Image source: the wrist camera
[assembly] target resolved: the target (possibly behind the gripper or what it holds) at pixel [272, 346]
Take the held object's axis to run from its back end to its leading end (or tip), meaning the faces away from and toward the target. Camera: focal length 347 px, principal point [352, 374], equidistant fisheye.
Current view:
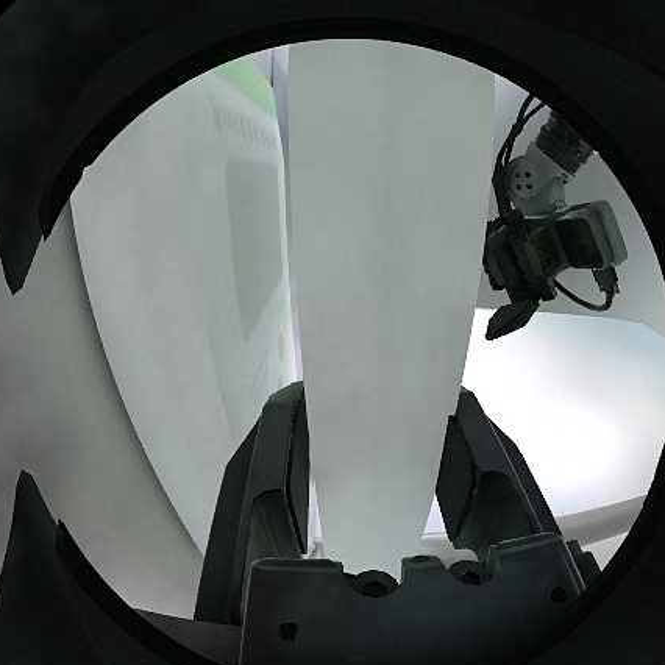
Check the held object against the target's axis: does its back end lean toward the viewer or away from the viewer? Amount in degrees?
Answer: 0 deg
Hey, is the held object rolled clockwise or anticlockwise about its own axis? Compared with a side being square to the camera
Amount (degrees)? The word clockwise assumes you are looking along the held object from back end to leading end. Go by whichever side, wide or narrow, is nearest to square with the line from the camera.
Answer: anticlockwise, 26 deg
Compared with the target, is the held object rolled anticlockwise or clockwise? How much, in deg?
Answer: anticlockwise, 1 deg
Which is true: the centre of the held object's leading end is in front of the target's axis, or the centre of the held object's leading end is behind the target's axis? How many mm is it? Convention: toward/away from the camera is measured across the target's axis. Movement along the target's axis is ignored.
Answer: Can't tell exactly from this view: probably between 28.0 mm in front and 13.0 mm in front. A closer look or another angle would help.
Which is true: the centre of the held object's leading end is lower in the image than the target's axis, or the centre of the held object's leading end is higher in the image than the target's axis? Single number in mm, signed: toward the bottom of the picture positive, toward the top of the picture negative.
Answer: -6.8
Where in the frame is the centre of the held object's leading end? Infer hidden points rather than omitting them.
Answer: [319, 329]
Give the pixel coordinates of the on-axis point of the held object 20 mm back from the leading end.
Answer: [370, 328]
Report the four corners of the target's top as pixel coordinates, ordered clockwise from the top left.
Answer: [184, 102], [284, 148], [300, 412], [280, 580]
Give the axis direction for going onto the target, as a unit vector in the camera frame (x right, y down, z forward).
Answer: [-1.00, 0.01, -0.03]
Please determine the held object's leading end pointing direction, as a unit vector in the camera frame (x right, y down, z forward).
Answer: [-1.00, 0.02, -0.04]
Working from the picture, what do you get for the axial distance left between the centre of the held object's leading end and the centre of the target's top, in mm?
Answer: 22.7 mm
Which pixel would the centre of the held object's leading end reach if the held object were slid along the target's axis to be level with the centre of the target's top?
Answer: [262, 330]
